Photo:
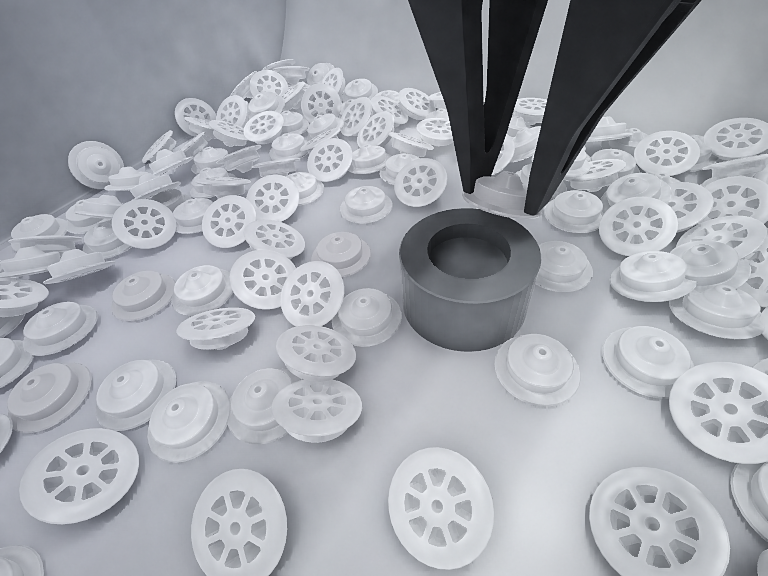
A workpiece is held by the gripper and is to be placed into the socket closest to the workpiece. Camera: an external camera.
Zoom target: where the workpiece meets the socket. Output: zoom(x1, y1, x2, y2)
zoom(360, 110, 620, 370)
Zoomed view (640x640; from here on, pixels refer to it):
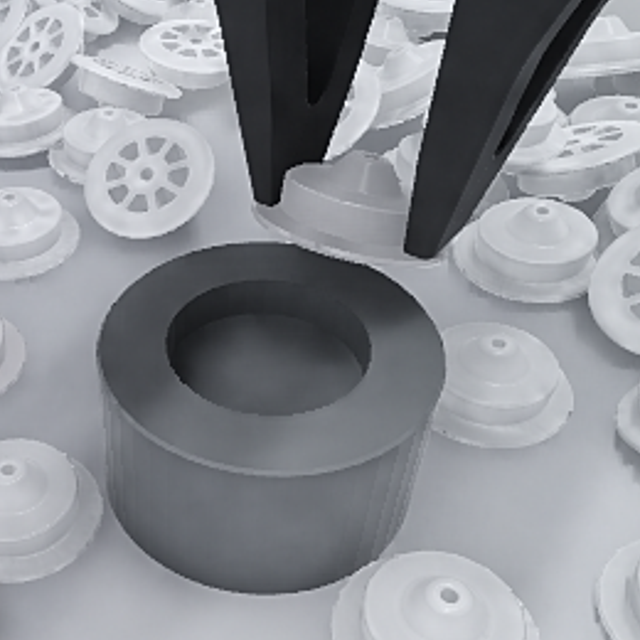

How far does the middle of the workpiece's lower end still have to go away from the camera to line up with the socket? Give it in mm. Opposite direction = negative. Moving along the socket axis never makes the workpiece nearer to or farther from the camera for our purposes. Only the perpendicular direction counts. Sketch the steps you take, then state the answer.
Lower end at [345, 236], socket at [266, 342]
Gap along the axis ≈ 10.8 mm
Pushed straight in, it lands at [336, 294]
Its miss has a component of 54.8 px away from the camera
Scale that way ≈ 4.38 px/mm
Offset = 54.8 / 4.38 = 12.5 mm
Answer: -12.5

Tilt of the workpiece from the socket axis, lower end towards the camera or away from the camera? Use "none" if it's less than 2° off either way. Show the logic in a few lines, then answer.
If it were straight, the workpiece would be seen about 54° from end-on
It's seen about 75° from end-on
Its rear end leans 75 - 54 = 21° away from the camera, so its lower end points towards the camera
Answer: Towards

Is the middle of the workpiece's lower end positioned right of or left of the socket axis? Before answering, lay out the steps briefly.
Lower end at [345, 236], socket at [266, 342]
Gap along the axis ≈ 10.8 mm
Pushed straight in, it lands at [336, 294]
Its miss has a component of 62.4 px right
Scale that way ≈ 6.86 px/mm
Offset = 62.4 / 6.86 = 9.1 mm
Answer: Right
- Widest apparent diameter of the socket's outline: 206 px
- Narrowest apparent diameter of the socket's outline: 136 px
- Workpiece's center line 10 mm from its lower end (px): [367, 167]
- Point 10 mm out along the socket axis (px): [272, 289]
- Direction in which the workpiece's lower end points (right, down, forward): [-0.16, 0.85, 0.50]
